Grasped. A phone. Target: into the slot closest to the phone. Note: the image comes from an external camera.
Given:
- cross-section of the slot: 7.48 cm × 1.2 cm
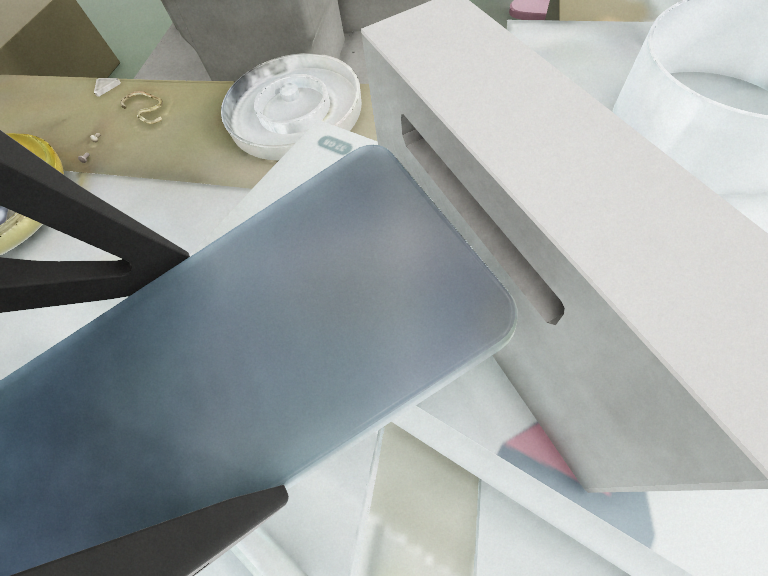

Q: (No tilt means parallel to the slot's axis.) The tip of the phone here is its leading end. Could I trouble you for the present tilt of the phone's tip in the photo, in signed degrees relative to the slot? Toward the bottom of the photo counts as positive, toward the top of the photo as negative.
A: -7°
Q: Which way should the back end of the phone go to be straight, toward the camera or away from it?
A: Toward the camera, by 7°.
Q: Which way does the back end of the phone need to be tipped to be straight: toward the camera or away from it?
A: The back end needs to be tipped toward the camera.
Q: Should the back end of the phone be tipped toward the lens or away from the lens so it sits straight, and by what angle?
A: Toward the lens, 7°
